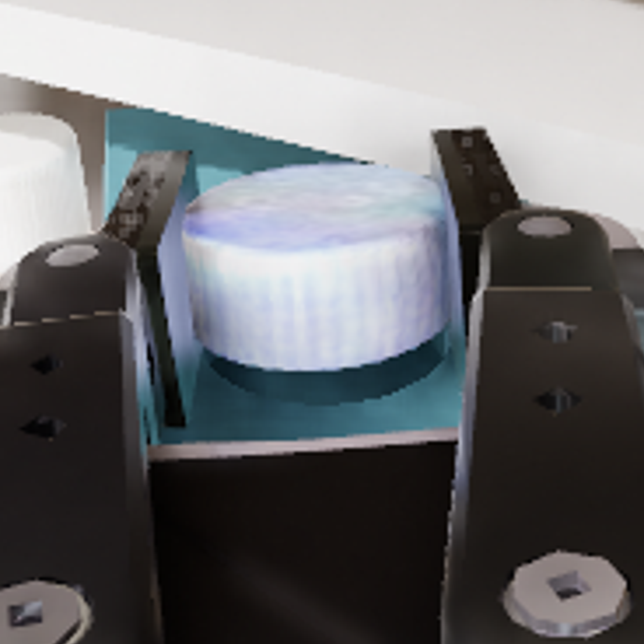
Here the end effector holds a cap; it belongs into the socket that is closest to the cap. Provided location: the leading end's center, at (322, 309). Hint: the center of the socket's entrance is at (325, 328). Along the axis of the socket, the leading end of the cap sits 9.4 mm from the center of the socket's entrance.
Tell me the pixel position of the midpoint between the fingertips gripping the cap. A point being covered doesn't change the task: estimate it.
(317, 208)
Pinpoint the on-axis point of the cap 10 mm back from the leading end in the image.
(316, 234)
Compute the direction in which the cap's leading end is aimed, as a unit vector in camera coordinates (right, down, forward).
[0.06, 0.94, 0.33]
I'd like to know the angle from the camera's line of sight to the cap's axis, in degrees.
65
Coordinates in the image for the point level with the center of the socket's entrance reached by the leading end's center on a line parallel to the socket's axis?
(324, 372)
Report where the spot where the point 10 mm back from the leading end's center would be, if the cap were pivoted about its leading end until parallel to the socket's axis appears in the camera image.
(320, 238)
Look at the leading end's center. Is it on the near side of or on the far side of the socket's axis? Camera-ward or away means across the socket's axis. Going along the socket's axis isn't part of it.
near side
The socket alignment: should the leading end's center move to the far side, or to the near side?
far side
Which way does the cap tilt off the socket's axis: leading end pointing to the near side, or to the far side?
near side
